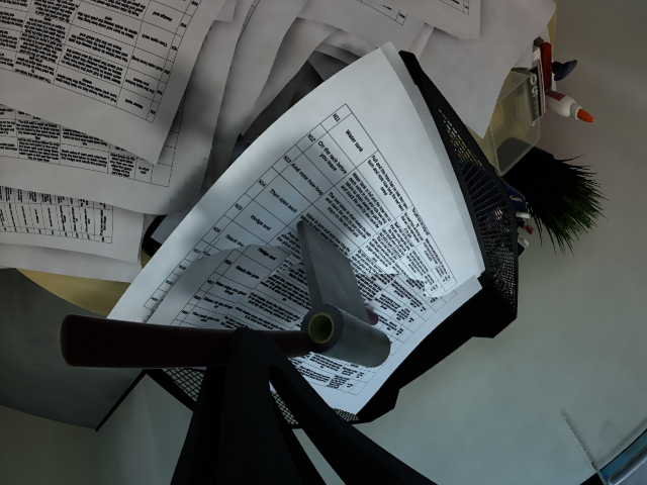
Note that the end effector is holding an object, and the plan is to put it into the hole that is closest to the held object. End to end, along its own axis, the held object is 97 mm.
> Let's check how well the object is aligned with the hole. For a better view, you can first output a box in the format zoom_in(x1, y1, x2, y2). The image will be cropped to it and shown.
zoom_in(250, 280, 360, 390)
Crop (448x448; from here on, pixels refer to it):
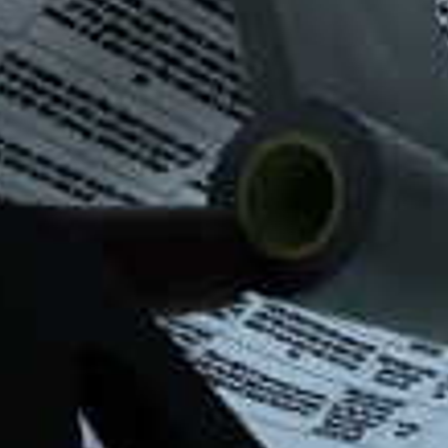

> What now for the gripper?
Tilt the object's tail end 11 degrees toward the top of the picture and 10 degrees to the far side, pivoting on its leading end. Move the object 9.0 mm toward the top of the picture and 5.4 mm to the near side. Then slide it straight in.
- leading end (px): (216, 257)
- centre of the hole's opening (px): (289, 195)
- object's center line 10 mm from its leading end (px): (164, 260)
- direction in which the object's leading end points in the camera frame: [0.46, 0.24, 0.85]
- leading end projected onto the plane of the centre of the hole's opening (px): (222, 258)
